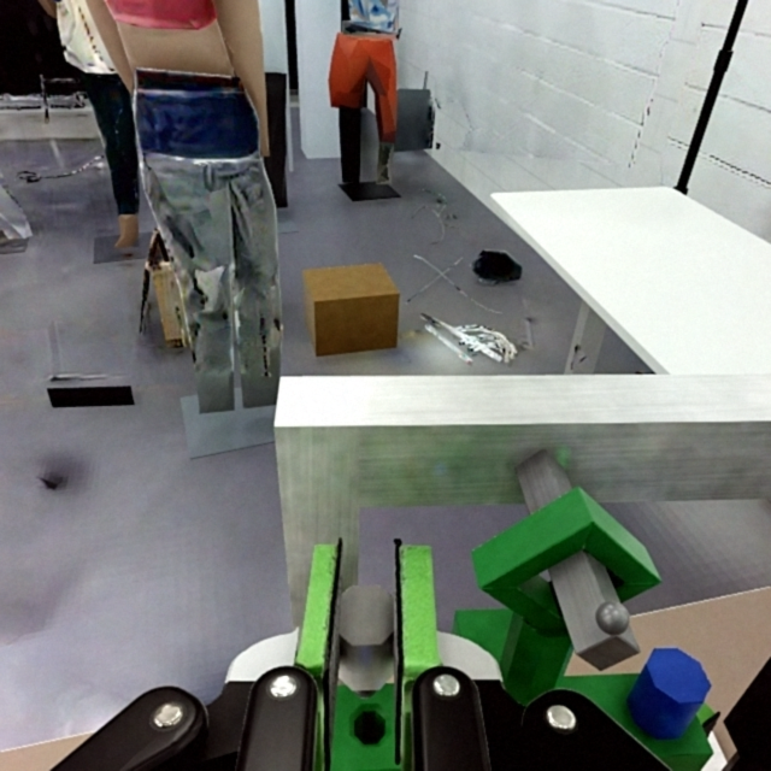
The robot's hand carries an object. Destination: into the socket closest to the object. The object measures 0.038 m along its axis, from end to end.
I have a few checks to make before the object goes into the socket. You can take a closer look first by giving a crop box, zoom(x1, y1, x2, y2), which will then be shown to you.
zoom(280, 590, 460, 770)
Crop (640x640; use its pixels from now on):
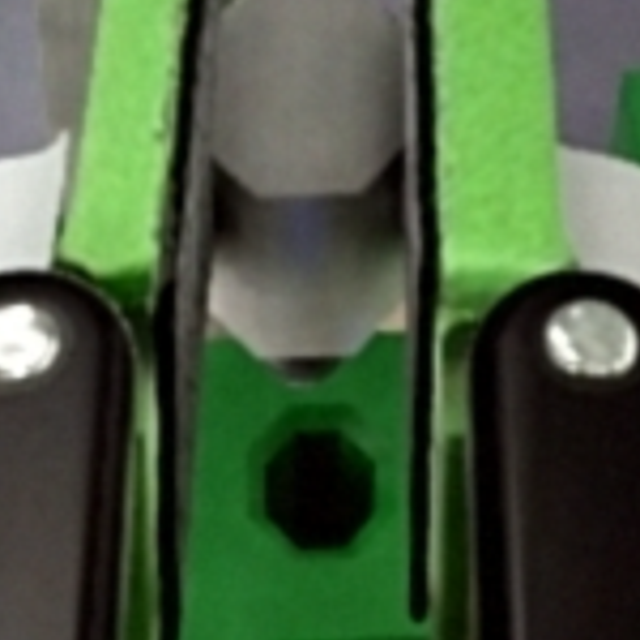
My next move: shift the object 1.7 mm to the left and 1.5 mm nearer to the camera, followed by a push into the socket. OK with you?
No. That move goes the wrong way. Shift the object 1.7 mm to the right and 1.5 mm nearer to the camera. Then guide it straight in.
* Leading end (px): (303, 363)
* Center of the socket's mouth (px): (321, 479)
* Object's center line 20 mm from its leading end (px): (304, 226)
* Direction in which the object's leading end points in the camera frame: [-0.02, 0.79, 0.61]
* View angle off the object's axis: 26°
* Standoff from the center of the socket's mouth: 14.9 mm
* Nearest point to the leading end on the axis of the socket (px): (324, 383)
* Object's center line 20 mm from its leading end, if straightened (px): (307, 218)
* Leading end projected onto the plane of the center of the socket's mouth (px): (300, 459)
